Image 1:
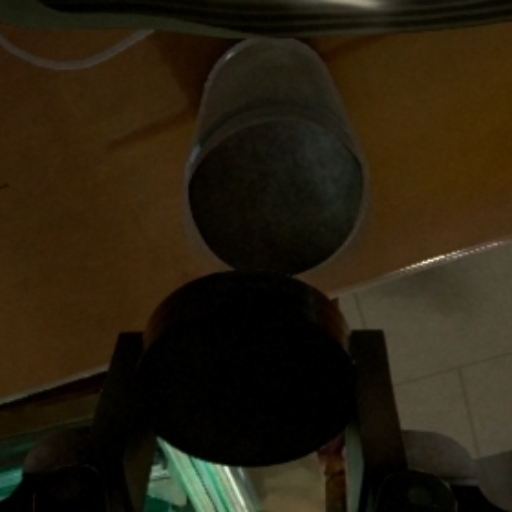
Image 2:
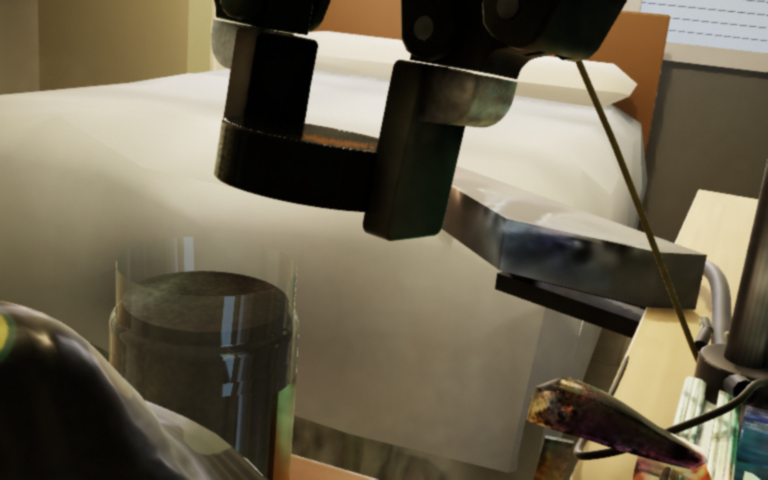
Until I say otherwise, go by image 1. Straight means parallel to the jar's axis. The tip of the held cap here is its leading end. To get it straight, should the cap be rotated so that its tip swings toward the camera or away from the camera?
Away from the camera

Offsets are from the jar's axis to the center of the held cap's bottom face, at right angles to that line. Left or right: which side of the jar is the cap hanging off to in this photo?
left

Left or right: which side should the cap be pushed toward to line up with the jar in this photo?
right

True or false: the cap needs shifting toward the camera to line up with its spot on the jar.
True

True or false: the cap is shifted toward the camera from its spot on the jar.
False
